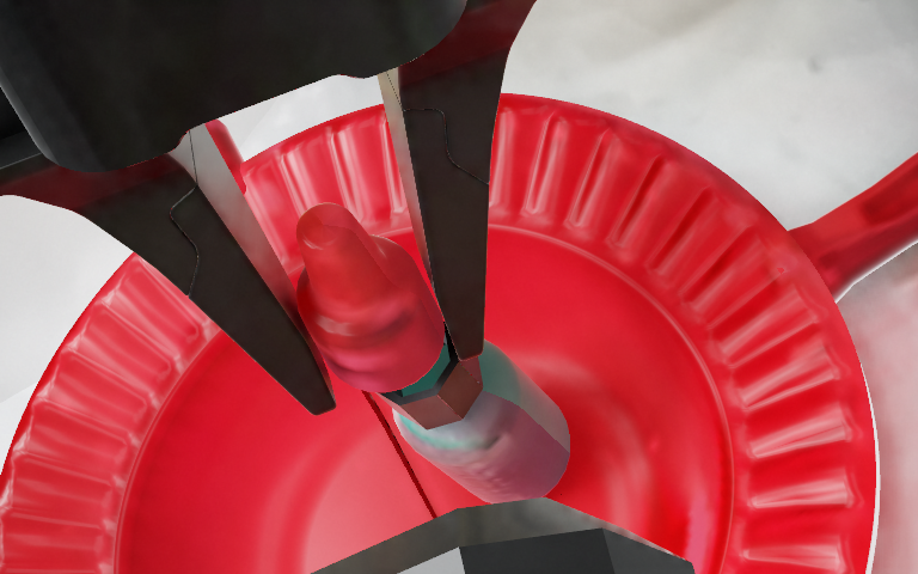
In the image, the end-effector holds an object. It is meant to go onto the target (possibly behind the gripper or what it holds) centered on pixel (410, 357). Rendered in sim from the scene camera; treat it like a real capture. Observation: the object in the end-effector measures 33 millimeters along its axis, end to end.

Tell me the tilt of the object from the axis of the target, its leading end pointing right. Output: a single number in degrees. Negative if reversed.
-7
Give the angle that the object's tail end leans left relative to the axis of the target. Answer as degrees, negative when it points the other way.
-7
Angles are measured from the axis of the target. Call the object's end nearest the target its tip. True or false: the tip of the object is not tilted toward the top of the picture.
True
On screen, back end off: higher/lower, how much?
Higher, 10°
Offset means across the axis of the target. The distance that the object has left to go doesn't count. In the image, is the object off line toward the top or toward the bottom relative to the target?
Toward the top
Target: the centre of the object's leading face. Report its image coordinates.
(384, 338)
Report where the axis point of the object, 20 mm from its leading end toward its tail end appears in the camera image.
(353, 272)
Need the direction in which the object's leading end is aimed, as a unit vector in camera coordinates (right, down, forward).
[0.20, 0.54, 0.82]
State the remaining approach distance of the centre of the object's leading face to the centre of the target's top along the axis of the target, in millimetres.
5.2 mm
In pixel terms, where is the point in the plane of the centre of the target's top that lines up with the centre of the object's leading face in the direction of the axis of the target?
(395, 349)
